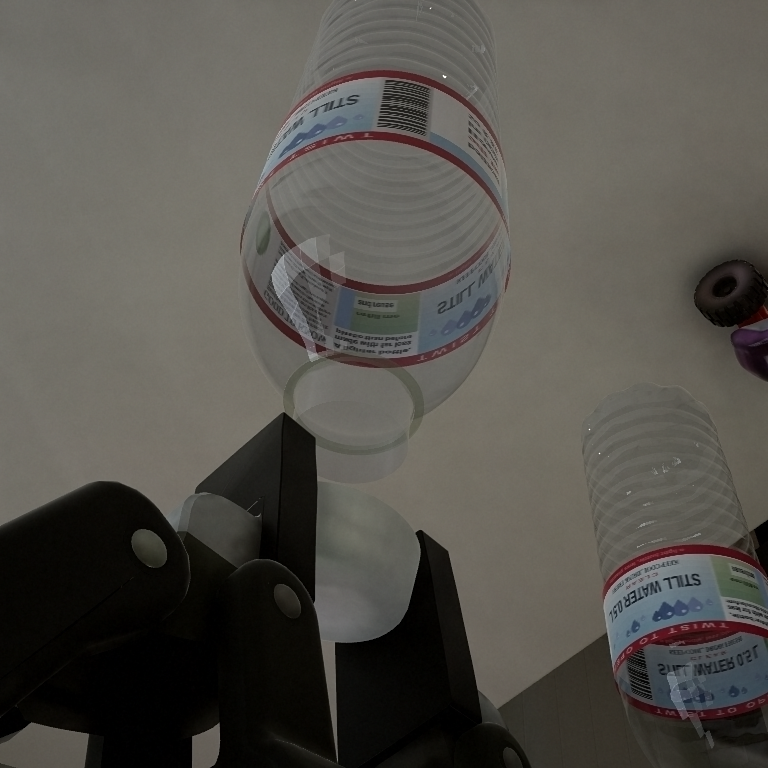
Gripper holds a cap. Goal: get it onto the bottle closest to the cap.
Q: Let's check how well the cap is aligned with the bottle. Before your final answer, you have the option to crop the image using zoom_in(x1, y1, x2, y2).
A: zoom_in(150, 320, 530, 700)
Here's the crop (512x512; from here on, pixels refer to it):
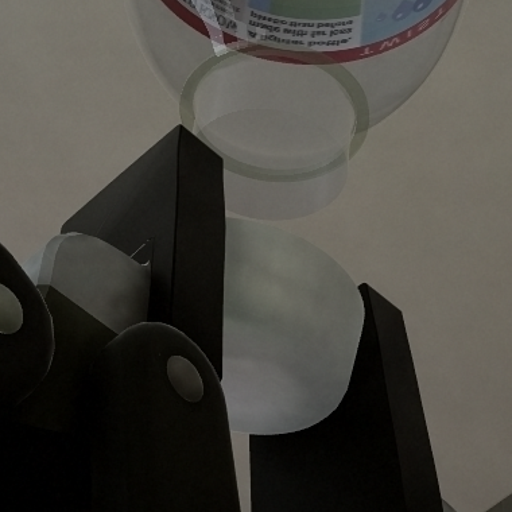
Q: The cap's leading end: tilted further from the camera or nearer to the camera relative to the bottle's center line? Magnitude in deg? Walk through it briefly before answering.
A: Leading end at (248, 292)
10 mm back along its center line: (228, 362)
If it were straight, that would be at (239, 362)
The difference has a component of 2.1 px further from the camera
At about 5.03 px/mm, that's 2.1 / 5.03 = 0.4 mm
Its tail end leans asin(0.4 / 10) = 2° that way, so its leading end points nearer to the camera
Answer: nearer, 2 degrees
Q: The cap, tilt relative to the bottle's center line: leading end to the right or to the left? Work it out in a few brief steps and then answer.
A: Leading end at (248, 292)
10 mm back along its center line: (228, 362)
If it were straight, that would be at (239, 362)
The difference has a component of 11.1 px to the left
At about 8.77 px/mm, that's 11.1 / 8.77 = 1.3 mm
Its tail end leans asin(1.3 / 10) = 7° that way, so its leading end points to the right
Answer: right
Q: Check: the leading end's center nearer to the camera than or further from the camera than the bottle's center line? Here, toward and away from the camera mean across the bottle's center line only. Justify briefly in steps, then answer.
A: Leading end at (248, 292), bottle at (267, 167)
Gap along the axis ≈ 24.9 mm
Pushed straight on, it lands at (268, 145)
Its miss has a component of 21.1 px nearer to the camera
Scale that way ≈ 5.05 px/mm
Offset = 21.1 / 5.05 = 4.2 mm
Answer: nearer
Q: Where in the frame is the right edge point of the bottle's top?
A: (348, 177)
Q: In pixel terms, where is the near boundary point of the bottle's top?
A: (275, 108)
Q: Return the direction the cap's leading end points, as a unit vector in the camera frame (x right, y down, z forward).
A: [0.19, -0.68, 0.71]
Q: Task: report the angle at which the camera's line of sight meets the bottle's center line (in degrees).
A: 47 degrees
